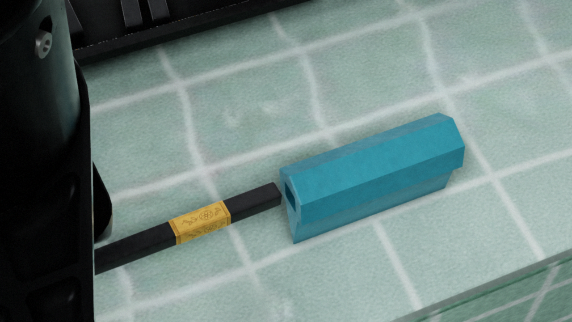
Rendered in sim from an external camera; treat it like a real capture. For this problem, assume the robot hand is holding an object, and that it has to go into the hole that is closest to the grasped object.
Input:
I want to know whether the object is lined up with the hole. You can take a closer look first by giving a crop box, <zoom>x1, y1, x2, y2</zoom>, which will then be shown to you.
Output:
<zoom>190, 120, 310, 240</zoom>
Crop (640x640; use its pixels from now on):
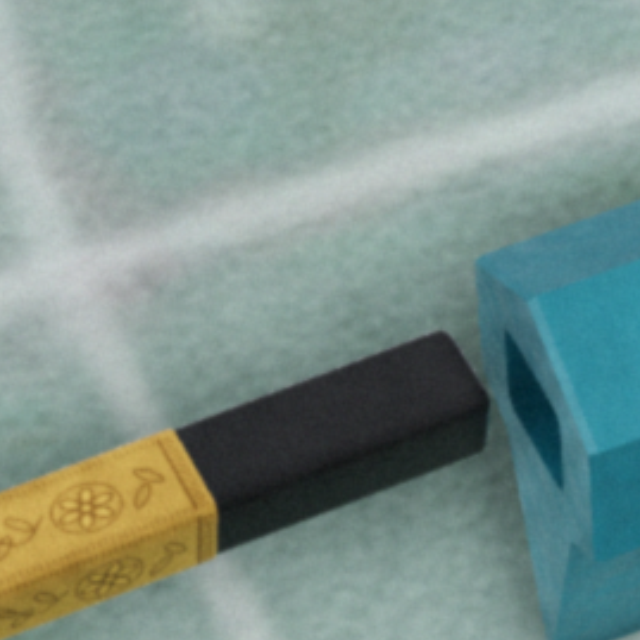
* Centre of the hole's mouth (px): (534, 410)
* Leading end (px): (470, 387)
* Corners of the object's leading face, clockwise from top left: (448, 320), (497, 399), (493, 454), (444, 375)
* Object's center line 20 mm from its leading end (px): (162, 505)
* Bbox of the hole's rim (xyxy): [503, 322, 564, 498]
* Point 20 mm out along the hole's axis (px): (220, 523)
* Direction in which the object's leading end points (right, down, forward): [0.89, -0.33, 0.32]
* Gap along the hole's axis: 3.4 mm
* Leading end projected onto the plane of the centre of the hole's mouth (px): (522, 368)
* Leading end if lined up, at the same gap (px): (482, 429)
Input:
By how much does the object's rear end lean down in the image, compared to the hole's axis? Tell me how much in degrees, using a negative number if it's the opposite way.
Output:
+1
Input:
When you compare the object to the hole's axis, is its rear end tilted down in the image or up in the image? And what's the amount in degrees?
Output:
Down, 1 degree
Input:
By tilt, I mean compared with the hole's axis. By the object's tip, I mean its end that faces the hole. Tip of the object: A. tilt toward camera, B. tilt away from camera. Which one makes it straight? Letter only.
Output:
A
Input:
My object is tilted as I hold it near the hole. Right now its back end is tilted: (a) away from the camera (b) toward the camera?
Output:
b
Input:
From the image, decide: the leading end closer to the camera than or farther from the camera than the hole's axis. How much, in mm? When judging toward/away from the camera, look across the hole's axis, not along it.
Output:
Closer, 0.9 mm
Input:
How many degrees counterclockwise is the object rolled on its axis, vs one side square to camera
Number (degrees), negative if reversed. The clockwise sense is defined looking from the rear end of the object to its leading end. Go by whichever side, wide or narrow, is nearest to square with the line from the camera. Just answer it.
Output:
+33
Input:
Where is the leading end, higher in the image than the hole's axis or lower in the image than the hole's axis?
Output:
Higher
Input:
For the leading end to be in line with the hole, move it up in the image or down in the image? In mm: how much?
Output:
Down, 2.5 mm
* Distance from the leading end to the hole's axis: 2.7 mm
